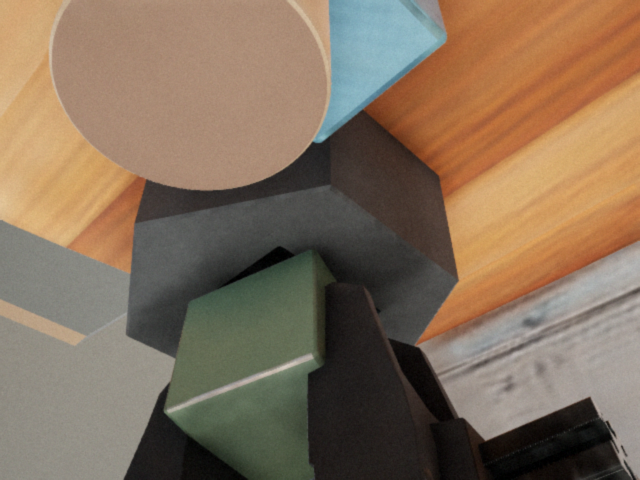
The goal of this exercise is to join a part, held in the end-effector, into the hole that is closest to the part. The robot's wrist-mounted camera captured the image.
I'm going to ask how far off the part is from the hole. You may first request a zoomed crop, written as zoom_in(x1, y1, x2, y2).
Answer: zoom_in(80, 100, 460, 480)
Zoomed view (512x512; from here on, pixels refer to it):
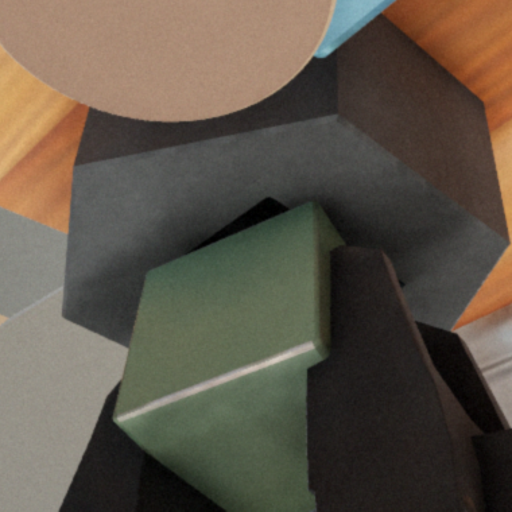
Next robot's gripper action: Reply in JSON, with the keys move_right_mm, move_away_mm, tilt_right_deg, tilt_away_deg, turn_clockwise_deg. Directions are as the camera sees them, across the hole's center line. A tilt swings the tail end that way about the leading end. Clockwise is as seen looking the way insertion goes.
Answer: {"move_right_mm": -0.6, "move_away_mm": 2.5, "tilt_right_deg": 0, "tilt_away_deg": 12, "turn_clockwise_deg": -18}
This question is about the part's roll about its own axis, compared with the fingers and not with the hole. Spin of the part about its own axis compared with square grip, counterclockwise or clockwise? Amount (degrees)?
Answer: Clockwise, 8°
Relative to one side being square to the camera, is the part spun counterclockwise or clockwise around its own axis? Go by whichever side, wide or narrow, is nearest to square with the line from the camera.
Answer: Counterclockwise
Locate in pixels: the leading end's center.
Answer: [277, 298]
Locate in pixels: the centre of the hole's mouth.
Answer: [274, 284]
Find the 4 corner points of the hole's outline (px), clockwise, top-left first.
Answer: [141, 285], [268, 195], [407, 284], [278, 355]
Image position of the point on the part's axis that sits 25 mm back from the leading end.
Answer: [272, 429]
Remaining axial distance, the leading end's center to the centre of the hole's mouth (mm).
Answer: 4.5 mm
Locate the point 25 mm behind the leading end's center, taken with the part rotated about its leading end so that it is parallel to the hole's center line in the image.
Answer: [270, 450]
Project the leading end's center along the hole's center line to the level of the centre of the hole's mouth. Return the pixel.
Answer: [278, 275]
